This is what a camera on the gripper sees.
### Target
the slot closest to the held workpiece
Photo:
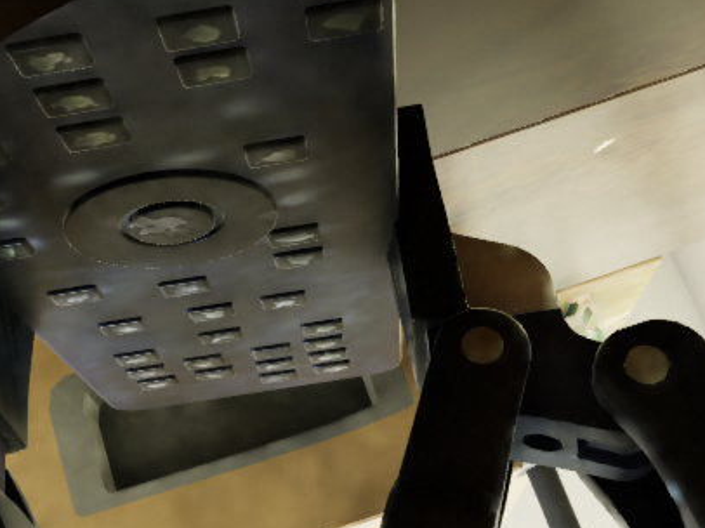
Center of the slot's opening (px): (227, 396)
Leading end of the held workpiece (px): (252, 342)
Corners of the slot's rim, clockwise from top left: (77, 385), (341, 299), (380, 406), (107, 498)
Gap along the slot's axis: 10 mm
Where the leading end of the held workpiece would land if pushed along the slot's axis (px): (256, 356)
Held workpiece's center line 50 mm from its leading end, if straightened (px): (227, 249)
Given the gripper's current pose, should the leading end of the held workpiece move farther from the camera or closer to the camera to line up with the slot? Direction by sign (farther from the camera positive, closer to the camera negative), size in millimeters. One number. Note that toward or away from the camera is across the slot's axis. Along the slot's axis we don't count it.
-6
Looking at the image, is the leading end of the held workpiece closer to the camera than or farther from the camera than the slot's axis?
Farther
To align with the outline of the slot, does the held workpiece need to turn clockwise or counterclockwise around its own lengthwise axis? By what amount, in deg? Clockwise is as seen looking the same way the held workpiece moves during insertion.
Counterclockwise, 11°
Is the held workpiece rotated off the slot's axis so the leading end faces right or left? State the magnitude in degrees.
Right, 3°
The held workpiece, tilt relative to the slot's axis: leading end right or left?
Right
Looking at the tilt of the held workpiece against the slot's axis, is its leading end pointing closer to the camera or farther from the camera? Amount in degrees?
Closer, 1°
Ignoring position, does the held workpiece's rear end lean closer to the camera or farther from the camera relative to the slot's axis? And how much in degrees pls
Farther, 1°
